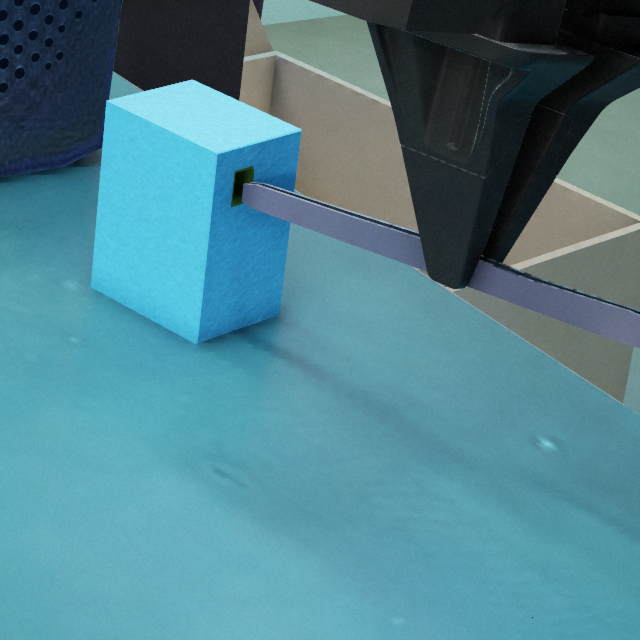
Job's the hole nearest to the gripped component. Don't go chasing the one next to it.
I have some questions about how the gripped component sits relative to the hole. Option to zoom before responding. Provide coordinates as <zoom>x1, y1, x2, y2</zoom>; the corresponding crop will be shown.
<zoom>200, 120, 330, 250</zoom>
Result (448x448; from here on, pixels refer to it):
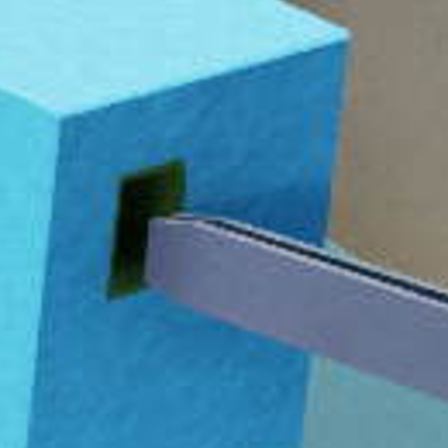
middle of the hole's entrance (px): (147, 228)
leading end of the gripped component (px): (164, 247)
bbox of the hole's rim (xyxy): [110, 164, 184, 292]
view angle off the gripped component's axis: 50.3 degrees
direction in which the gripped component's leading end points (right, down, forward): [-0.74, -0.29, 0.60]
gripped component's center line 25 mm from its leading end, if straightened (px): (387, 355)
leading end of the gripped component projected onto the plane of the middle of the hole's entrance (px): (142, 236)

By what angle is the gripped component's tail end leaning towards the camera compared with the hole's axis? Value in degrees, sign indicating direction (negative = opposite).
1.3

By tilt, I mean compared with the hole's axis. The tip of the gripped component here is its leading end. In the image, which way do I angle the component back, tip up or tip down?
Tip up

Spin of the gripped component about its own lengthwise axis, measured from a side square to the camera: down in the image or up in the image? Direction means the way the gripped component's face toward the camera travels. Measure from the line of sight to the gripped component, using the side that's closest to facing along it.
down

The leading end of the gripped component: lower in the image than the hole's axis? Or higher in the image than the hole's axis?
lower

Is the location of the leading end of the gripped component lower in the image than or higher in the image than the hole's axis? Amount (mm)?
lower, 0.8 mm
